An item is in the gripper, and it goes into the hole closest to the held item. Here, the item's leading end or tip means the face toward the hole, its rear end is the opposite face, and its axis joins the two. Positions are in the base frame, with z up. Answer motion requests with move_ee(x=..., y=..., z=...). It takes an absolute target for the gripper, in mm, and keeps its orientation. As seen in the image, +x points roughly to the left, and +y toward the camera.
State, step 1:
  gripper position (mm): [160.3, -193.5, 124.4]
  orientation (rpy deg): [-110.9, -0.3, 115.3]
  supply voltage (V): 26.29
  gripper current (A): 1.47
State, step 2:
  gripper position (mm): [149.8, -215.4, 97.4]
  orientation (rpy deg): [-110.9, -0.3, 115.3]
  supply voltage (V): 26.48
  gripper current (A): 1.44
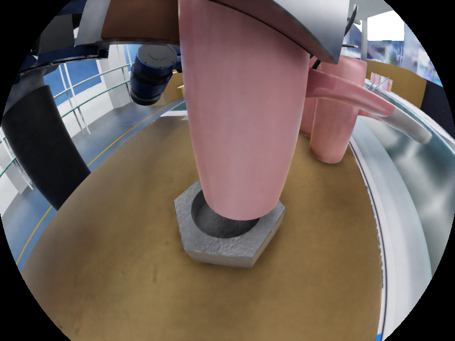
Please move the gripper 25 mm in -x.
move_ee(x=124.8, y=-215.4, z=97.4)
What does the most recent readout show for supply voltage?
26.48 V
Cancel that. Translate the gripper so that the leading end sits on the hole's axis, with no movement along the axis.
move_ee(x=158.3, y=-214.8, z=97.4)
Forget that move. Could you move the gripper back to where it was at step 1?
move_ee(x=160.3, y=-193.5, z=124.4)
